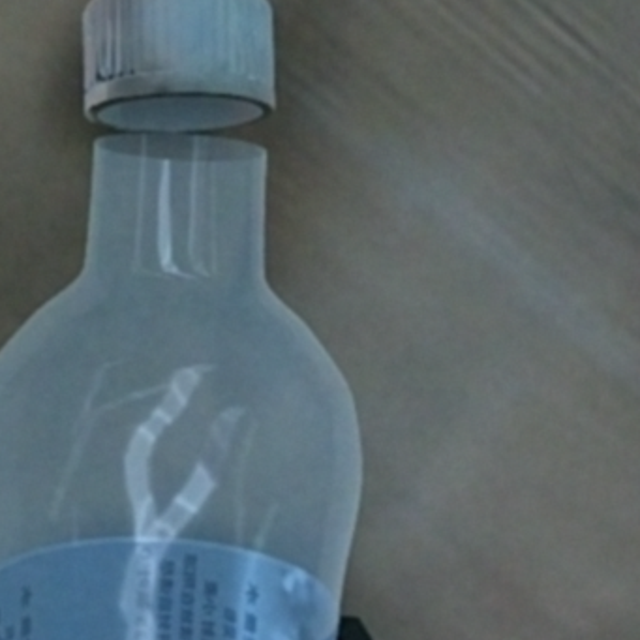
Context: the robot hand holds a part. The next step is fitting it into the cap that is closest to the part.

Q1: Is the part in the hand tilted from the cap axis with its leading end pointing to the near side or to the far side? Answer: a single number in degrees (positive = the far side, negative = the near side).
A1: -1
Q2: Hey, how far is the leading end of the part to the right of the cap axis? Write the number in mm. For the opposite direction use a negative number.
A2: 0
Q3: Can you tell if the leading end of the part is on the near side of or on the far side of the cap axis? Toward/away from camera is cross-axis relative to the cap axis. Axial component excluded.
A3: near side
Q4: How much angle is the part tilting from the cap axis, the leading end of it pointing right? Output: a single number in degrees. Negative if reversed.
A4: +5
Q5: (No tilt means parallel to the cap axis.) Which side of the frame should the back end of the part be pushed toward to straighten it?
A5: Right
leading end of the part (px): [180, 148]
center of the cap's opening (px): [180, 114]
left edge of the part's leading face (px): [94, 143]
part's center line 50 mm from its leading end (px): [163, 476]
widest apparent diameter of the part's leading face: 172 px
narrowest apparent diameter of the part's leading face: 28 px
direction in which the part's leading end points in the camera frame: [0.05, -0.99, -0.11]
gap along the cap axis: 8 mm
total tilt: 5°
